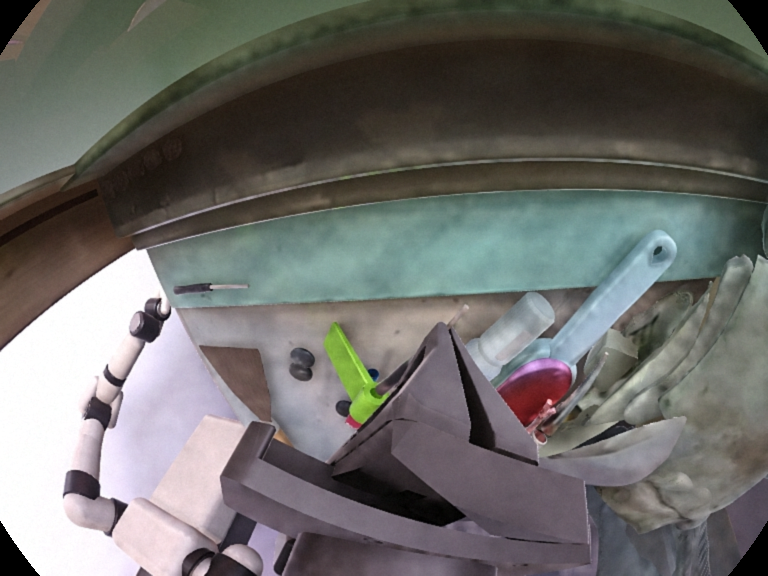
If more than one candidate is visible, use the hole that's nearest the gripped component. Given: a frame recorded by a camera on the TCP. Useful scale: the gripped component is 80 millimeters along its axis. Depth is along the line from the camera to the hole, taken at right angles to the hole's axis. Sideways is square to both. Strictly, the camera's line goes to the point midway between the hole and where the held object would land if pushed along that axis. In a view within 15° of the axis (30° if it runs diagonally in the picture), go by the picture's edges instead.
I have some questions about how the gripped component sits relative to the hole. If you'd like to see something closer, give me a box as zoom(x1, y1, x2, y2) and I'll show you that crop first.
zoom(340, 330, 440, 430)
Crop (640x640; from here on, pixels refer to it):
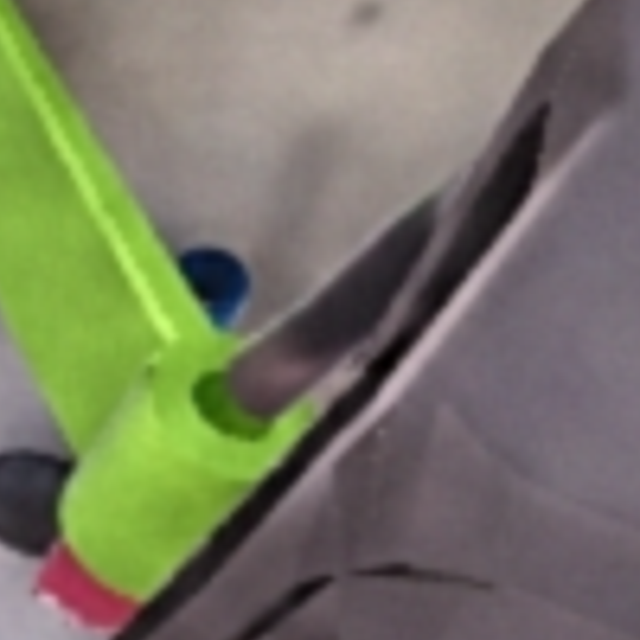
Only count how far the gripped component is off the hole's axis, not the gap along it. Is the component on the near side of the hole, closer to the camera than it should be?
Yes
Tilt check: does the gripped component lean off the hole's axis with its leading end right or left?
left
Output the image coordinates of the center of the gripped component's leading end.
(258, 384)
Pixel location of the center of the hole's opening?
(234, 405)
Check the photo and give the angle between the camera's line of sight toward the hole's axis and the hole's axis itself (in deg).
43°
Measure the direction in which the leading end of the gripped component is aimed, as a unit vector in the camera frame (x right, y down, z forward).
[-0.54, 0.61, 0.58]
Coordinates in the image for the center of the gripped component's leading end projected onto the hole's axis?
(274, 351)
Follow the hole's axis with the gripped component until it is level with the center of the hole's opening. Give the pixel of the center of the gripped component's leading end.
(217, 437)
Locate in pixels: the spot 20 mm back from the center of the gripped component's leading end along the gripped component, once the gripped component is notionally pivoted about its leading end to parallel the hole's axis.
(353, 257)
